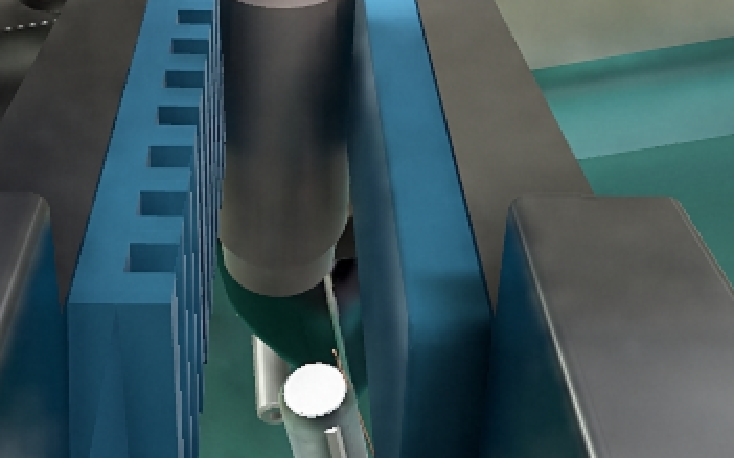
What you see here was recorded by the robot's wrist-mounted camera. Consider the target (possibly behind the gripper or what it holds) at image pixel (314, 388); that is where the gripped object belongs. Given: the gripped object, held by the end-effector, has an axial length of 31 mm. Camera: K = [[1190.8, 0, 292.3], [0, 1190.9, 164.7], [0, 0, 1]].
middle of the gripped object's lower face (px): (278,253)
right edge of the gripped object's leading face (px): (333,245)
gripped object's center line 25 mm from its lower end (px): (280,16)
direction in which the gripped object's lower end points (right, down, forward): [-0.01, 0.70, 0.71]
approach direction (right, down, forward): [0.15, 0.69, 0.71]
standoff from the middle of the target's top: 2.07 cm
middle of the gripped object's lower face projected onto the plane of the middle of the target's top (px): (313,391)
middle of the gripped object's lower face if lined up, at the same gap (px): (279,250)
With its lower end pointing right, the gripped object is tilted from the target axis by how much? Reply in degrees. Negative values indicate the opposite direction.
-9
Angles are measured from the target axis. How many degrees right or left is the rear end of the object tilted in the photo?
9° right.
